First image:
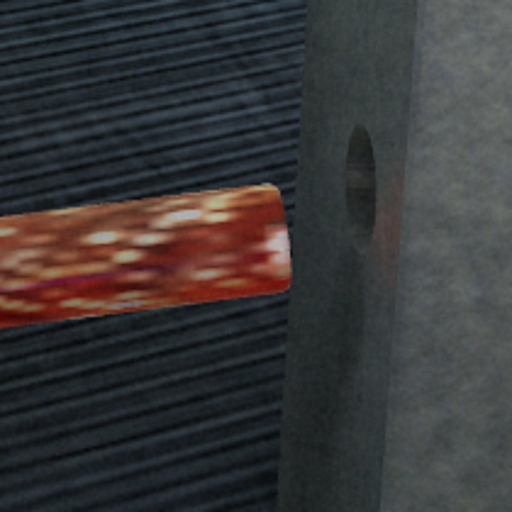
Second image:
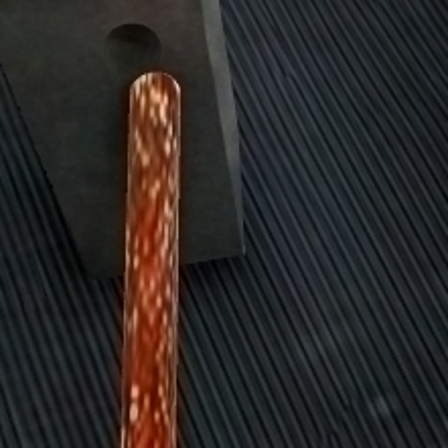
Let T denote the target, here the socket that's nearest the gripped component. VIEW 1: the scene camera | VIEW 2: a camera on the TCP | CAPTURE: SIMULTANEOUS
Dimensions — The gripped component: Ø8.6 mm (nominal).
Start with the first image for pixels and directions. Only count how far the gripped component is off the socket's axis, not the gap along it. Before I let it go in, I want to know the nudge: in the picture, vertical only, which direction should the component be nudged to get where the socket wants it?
Up
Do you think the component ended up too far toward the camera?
Yes
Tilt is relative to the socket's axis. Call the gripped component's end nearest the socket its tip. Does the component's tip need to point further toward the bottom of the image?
Yes
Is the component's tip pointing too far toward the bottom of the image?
No
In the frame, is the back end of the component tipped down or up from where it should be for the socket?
down
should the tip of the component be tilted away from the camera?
yes
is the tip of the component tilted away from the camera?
no
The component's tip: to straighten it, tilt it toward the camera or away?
Away, by 5°.
